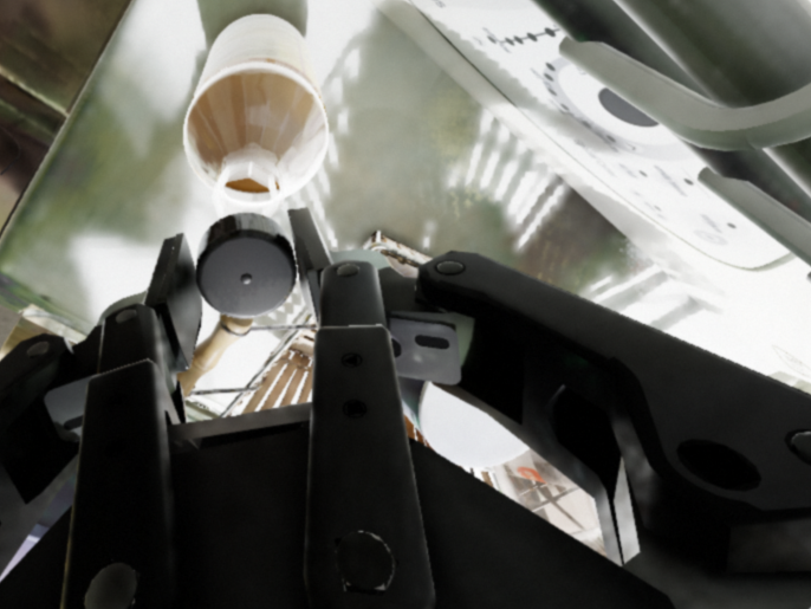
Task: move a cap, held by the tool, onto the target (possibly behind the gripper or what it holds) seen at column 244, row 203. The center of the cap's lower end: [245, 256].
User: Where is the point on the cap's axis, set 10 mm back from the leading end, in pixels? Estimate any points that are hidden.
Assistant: [245, 273]
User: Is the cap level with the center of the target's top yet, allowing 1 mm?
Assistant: no
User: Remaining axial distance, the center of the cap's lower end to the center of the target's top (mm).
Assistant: 34.9 mm
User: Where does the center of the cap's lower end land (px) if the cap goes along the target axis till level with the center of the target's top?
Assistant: [250, 197]
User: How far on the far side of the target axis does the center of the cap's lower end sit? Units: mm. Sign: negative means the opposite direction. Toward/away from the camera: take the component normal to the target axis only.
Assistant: -2.8
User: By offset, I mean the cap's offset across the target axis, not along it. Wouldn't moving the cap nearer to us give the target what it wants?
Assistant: No
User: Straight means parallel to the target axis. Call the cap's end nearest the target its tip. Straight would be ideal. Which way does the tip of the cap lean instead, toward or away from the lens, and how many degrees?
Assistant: Away from the lens, 11.0°
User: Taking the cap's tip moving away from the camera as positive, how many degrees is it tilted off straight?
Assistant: 11.0°
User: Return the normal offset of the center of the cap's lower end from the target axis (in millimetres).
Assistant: 3.4 mm
